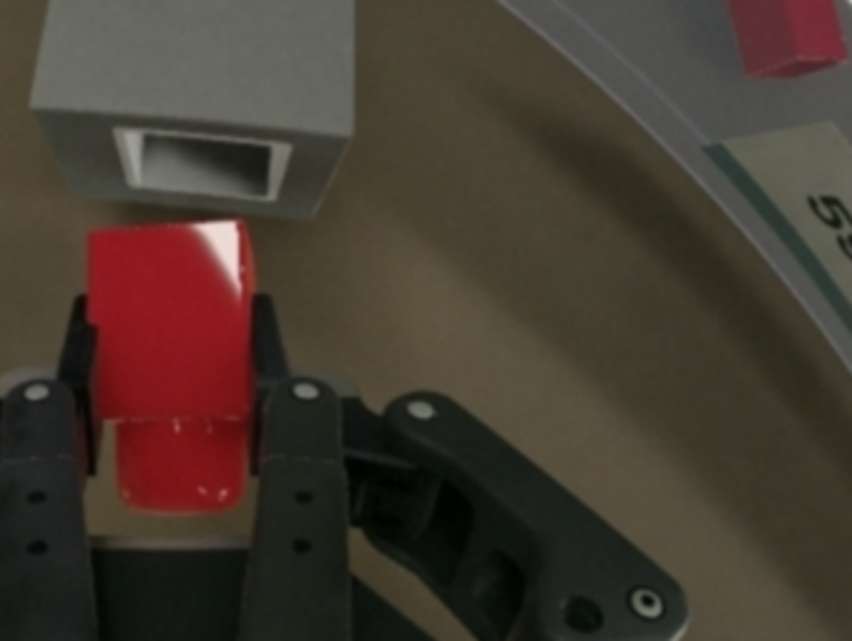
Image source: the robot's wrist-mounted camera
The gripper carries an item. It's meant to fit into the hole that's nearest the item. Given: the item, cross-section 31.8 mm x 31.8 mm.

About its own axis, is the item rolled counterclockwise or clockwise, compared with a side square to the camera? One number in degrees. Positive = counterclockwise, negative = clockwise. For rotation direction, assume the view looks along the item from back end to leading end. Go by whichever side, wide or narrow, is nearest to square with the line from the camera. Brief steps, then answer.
Across its leading end, its midline runs from [106, 250] to [249, 241]
Square to the camera, that would run from [104, 247] to [249, 244]
So it's rolled about 9° counterclockwise
Answer: +9
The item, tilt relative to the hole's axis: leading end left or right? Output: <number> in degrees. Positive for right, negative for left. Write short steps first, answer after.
Leading end at [176, 245]
50 mm back along its center line: [180, 478]
If it were straight, that would be at [148, 476]
The difference has a component of 32.4 px right
At about 4.77 px/mm, that's 32.4 / 4.77 = 6.8 mm
Its back end leans asin(6.8 / 50) = 8° that way, so its leading end points left
Answer: -8
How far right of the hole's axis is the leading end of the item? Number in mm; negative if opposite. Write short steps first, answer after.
Leading end at [176, 245], hole at [202, 167]
Gap along the axis ≈ 19.7 mm
Pushed straight in, it lands at [186, 162]
Its miss has a component of 16.1 px left
Scale that way ≈ 4.43 px/mm
Offset = 16.1 / 4.43 = 3.6 mm
Answer: -3.6
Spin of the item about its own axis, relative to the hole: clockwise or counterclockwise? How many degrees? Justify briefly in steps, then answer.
Across its leading end, its midline runs from [106, 250] to [249, 241]
Matched to the hole, that would run from [104, 248] to [249, 243]
So it's rolled about 8° counterclockwise
Answer: 8° counterclockwise
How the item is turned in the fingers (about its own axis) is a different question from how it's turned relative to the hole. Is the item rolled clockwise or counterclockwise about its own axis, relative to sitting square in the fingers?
Counterclockwise
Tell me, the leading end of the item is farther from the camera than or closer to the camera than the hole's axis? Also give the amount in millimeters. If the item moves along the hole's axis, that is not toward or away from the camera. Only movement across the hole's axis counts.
1.9 mm closer
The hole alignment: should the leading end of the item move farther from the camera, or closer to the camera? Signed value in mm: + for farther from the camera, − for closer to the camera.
+1.9
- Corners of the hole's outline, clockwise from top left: [123, 131], [281, 146], [267, 197], [136, 184]
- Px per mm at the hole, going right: 4.4
